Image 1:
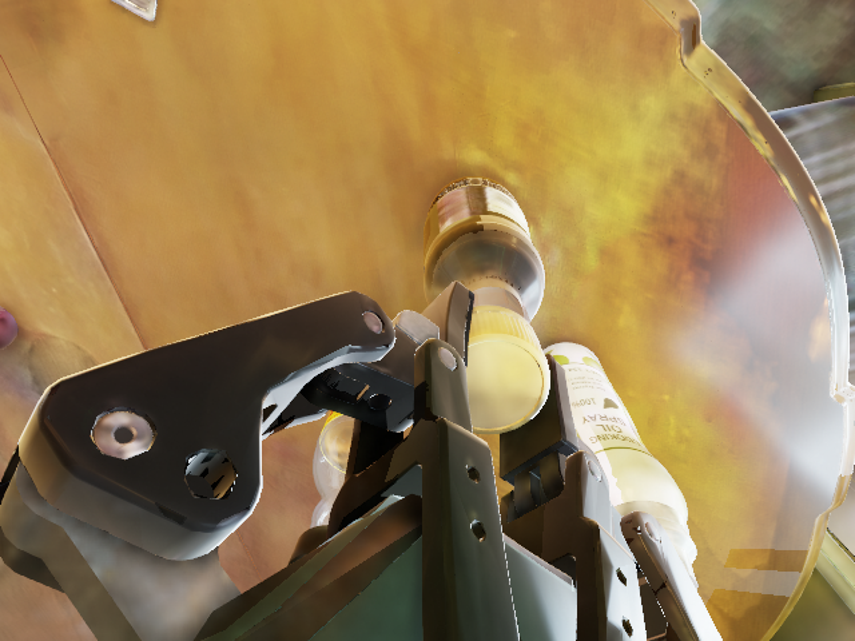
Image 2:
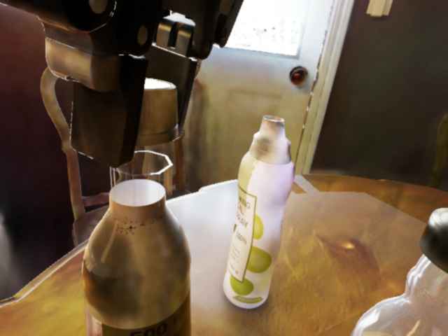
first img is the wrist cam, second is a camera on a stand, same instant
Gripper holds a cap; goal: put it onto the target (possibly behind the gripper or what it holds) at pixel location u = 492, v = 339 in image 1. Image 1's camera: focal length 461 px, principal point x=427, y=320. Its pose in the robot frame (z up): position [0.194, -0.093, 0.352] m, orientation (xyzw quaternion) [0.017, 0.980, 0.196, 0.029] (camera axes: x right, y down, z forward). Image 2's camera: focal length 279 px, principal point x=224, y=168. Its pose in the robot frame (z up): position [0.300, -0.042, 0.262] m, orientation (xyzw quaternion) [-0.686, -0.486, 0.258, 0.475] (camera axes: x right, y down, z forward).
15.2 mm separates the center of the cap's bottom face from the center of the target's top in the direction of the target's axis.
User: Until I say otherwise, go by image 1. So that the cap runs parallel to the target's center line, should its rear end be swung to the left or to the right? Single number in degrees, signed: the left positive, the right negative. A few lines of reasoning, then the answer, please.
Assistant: Leading end at x=484, y=355
20 mm back along its center line: x=490, y=388
If it were straight, that would be at x=489, y=388
The difference has a component of 1.8 px to the right
At about 3.72 px/mm, that's 1.8 / 3.72 = 0.5 mm
Its rear end leans asin(0.5 / 20) = 1° that way, so its leading end points to the left
So: 1
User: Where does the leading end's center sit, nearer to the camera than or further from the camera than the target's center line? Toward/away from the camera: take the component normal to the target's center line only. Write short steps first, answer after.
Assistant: Image 1: leading end at x=484, y=355, target at x=492, y=339
Image 2: leading end at x=137, y=132, target at x=141, y=161
Let g be the gap along the axis, d the offset away from image 1's camera, and s the offset to the right in image 1
s ≈ -3.5 mm
In image 1 it looks 4.2 mm out along the axis: 0.43 g + 0.9 d + 0.02 s = 4.2
In image 2 it looks 12.1 mm out along the axis: 0.91 g + 0.12 d + 0.39 s = 12.1
Solving: g = 15.1 mm, d = -2.5 mm
So: Nearer
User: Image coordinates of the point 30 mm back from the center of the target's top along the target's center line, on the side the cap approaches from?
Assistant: x=501, y=385
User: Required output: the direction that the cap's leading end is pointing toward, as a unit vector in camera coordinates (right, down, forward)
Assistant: [0.03, -0.38, 0.93]
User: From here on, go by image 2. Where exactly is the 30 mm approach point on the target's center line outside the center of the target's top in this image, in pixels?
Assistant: x=140, y=94
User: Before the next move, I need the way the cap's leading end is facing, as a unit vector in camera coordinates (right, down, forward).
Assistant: [-0.09, 0.91, 0.40]
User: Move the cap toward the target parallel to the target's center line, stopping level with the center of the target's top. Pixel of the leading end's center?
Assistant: x=137, y=165
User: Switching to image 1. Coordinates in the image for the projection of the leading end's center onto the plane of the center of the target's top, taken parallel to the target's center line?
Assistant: x=481, y=334
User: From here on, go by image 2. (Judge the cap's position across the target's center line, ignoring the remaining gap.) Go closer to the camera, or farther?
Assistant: Farther.
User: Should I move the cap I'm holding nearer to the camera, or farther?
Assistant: I should move it farther.
